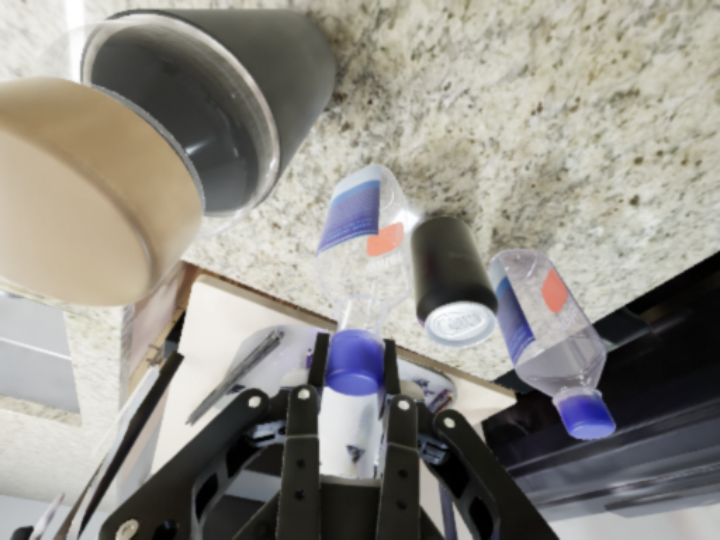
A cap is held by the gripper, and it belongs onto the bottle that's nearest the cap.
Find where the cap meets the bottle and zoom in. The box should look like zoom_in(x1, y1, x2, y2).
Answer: zoom_in(280, 290, 430, 440)
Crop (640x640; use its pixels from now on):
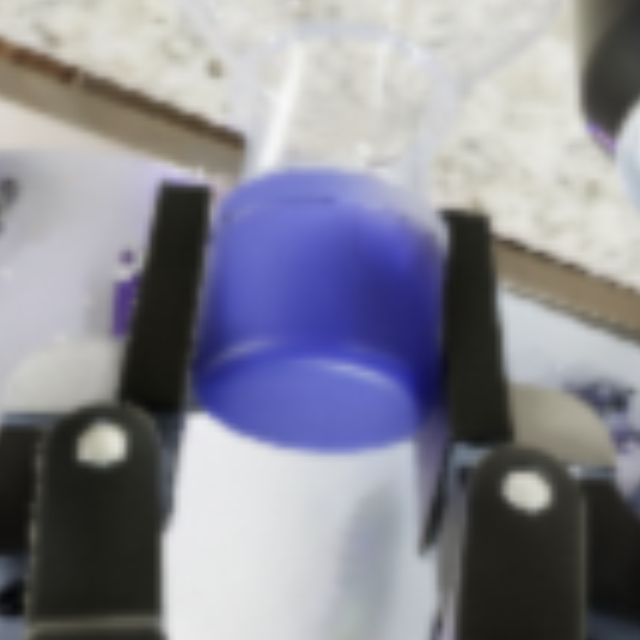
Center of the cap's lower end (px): (330, 233)
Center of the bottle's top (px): (333, 214)
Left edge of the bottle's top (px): (236, 206)
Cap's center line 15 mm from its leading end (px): (320, 343)
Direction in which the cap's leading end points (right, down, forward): [0.08, -0.72, 0.69]
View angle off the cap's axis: 60°
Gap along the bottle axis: 3.4 mm
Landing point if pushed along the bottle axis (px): (332, 211)
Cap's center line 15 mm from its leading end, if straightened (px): (321, 337)
